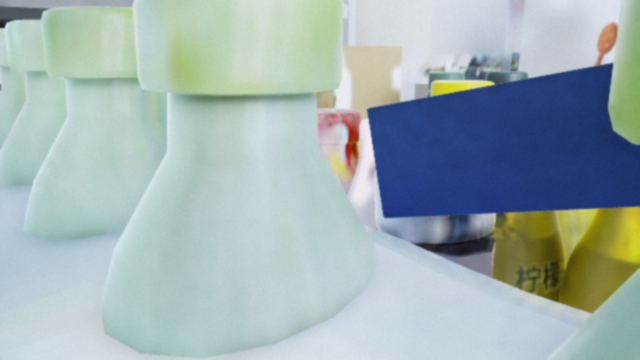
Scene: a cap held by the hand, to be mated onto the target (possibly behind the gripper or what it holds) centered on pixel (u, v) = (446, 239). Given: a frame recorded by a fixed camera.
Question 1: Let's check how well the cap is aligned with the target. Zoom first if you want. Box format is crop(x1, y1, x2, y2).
crop(290, 140, 500, 350)
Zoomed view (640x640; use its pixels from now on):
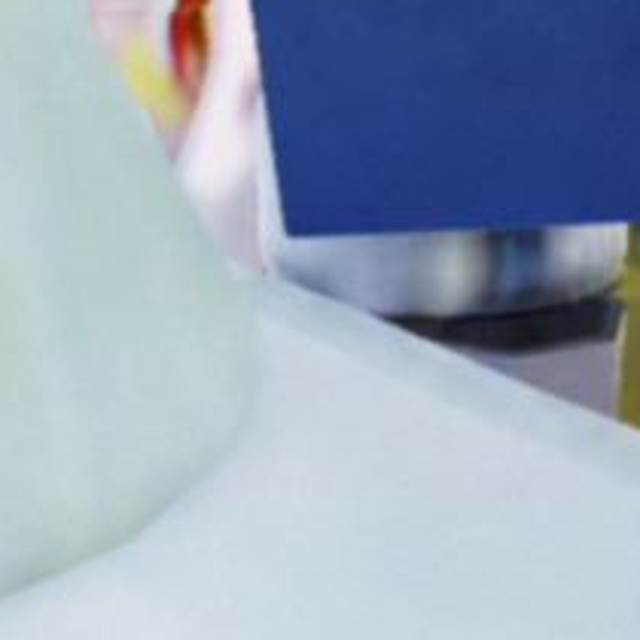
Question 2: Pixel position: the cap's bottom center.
[440, 268]
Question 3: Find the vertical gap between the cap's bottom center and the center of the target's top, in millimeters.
2.3
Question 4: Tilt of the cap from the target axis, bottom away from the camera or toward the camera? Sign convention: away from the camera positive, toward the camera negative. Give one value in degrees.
-2.4
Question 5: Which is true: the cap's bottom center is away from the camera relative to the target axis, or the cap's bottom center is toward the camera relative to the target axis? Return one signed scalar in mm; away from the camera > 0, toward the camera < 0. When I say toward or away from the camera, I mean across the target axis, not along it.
1.6
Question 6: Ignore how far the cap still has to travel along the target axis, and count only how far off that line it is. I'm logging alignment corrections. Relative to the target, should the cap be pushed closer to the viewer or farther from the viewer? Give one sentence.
It should be pushed closer to the viewer.
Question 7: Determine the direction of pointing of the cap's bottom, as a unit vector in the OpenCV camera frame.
[0.06, 0.98, 0.17]
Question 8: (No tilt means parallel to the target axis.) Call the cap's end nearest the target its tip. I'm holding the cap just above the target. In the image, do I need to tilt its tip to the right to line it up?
No
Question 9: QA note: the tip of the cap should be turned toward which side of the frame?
Left
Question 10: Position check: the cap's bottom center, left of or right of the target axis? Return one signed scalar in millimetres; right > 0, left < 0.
-3.3
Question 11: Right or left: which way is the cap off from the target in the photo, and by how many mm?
Left, 3.3 mm
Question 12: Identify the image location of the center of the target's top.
[476, 302]
